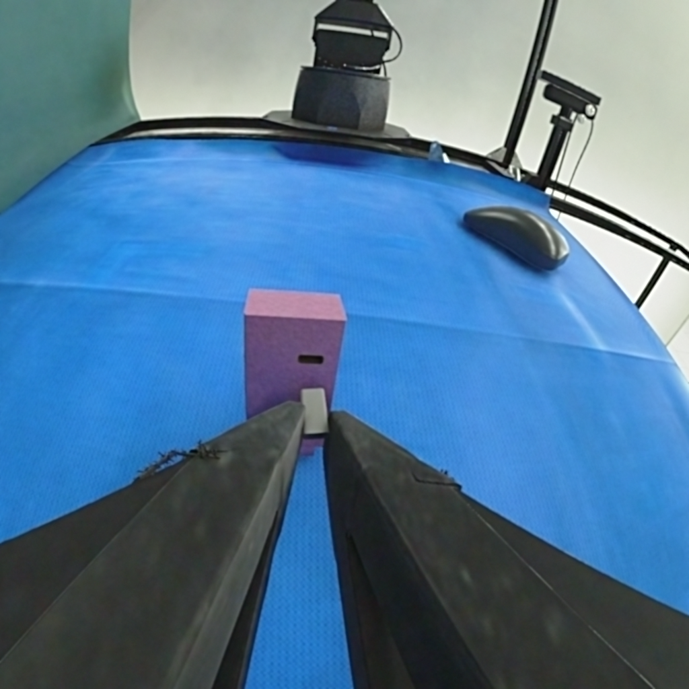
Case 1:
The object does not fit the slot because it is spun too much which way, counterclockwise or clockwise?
counterclockwise
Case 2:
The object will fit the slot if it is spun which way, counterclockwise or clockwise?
clockwise
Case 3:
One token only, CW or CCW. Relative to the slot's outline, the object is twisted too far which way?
CCW
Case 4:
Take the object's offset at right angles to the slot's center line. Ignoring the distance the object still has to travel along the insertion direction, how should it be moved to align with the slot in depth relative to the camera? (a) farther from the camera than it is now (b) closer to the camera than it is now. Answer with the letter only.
b
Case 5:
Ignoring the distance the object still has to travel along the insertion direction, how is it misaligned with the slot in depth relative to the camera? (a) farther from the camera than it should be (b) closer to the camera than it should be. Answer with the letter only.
a
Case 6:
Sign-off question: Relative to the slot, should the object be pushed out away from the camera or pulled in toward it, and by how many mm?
In toward the camera, 3 mm
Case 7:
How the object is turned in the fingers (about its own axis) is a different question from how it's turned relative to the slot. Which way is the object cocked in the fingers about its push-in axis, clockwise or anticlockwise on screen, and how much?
anticlockwise, 7°
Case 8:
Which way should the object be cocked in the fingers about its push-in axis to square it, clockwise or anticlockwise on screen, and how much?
clockwise, 7°
